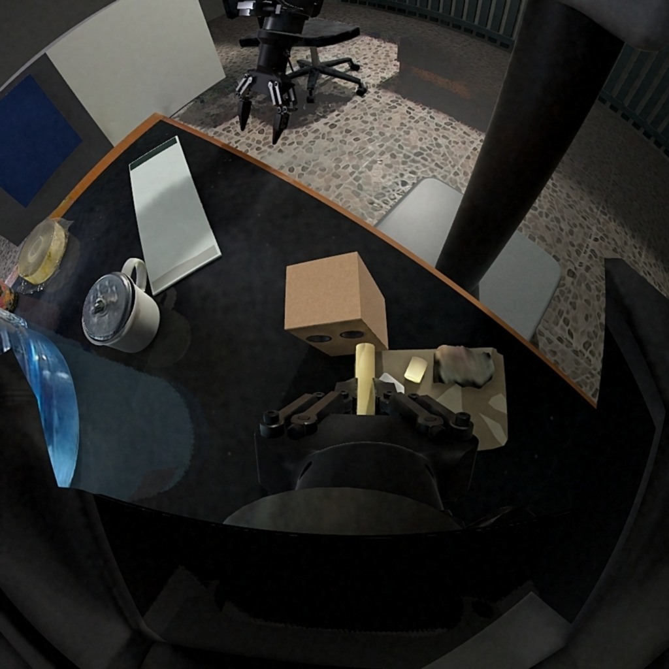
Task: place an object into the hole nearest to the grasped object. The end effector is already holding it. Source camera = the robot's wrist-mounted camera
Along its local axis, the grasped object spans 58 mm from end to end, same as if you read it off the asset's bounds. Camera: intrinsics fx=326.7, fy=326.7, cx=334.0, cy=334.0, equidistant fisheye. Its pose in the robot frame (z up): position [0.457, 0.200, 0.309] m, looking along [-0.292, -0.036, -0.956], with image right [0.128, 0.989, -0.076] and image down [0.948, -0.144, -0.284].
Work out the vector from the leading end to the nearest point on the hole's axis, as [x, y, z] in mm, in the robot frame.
[-0.9, -8.9, 0.4]
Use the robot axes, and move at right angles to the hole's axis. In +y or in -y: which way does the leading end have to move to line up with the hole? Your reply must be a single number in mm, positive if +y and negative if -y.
-9
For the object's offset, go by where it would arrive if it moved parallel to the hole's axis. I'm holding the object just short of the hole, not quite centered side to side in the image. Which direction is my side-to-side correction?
Leftward.
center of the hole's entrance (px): (353, 334)
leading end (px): (365, 346)
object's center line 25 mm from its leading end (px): (365, 378)
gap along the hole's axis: 10 mm
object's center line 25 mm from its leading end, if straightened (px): (366, 379)
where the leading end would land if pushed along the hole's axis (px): (364, 334)
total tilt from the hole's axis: 8.1°
